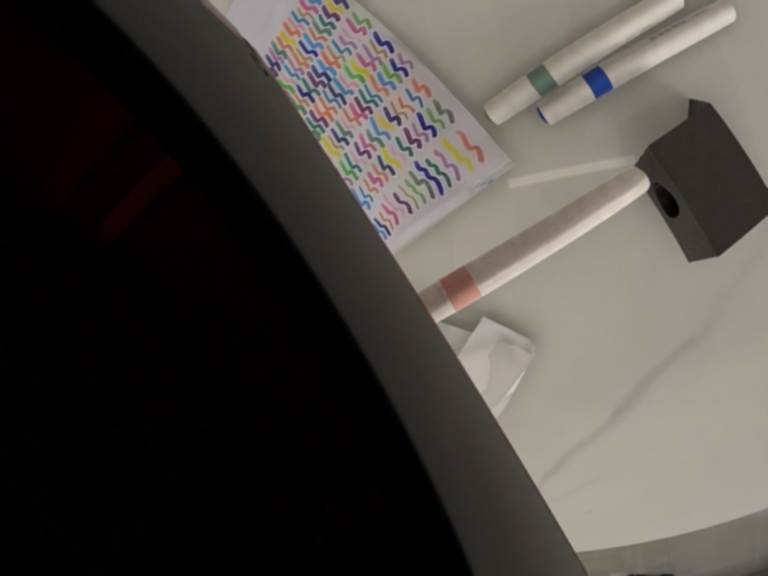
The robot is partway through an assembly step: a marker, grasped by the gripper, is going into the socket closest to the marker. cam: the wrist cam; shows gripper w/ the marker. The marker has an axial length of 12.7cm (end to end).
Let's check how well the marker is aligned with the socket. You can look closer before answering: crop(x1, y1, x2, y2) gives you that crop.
crop(510, 60, 730, 280)
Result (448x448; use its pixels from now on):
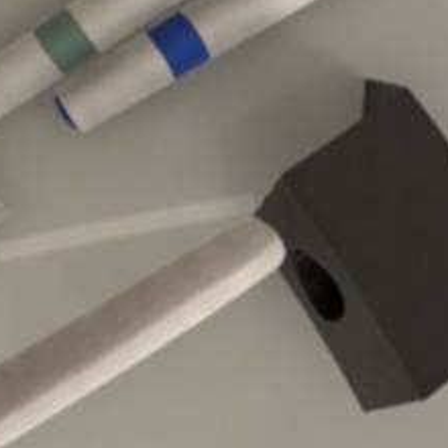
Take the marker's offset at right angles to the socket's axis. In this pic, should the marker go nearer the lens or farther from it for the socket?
Farther
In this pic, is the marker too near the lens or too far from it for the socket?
Too near
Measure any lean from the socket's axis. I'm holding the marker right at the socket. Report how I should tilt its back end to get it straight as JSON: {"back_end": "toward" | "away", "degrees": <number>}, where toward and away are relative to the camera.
{"back_end": "away", "degrees": 10}
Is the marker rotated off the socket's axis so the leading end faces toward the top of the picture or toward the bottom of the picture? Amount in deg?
down, 1 degree
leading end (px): (266, 241)
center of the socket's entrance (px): (318, 287)
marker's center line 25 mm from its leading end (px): (180, 296)
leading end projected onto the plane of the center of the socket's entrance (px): (303, 215)
